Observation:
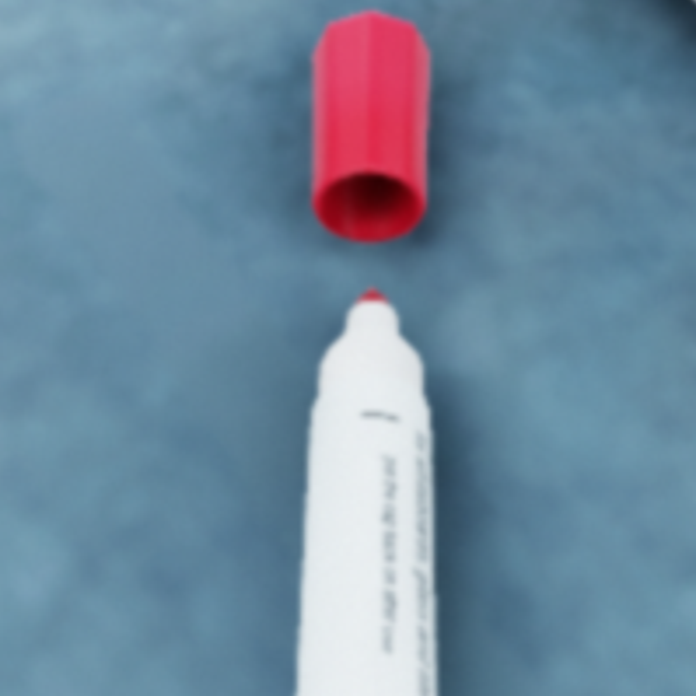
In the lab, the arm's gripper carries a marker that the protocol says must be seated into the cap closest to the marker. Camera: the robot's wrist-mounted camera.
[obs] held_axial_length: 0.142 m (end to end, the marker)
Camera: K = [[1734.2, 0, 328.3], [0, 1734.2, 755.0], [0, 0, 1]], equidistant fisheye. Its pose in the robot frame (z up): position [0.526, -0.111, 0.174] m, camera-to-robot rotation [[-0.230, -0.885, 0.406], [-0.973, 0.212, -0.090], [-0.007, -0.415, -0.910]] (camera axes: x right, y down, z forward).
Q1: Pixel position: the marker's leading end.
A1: [372, 293]

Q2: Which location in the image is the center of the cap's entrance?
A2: [369, 206]

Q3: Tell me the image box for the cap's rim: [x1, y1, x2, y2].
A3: [320, 173, 418, 238]

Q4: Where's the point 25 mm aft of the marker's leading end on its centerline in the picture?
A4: [370, 412]

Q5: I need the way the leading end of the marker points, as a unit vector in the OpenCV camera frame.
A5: [0.03, -0.78, 0.63]

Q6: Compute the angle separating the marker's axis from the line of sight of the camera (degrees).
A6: 36

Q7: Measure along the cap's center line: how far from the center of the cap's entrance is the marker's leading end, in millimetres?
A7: 13 mm

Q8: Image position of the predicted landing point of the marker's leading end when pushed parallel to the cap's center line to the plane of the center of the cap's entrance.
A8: [373, 221]

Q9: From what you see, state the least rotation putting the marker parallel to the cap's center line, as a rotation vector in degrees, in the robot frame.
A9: [-4, -14, 0]

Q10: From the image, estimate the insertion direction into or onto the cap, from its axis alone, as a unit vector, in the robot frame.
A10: [0.97, -0.26, 0.00]

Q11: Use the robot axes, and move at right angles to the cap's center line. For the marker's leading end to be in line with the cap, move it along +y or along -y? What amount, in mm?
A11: 1 mm +y

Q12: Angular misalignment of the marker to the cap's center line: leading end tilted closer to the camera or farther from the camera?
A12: Farther

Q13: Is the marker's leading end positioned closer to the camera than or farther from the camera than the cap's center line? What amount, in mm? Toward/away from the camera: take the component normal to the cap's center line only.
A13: 3 mm farther

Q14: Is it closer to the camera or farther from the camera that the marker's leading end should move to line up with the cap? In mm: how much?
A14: 3 mm closer
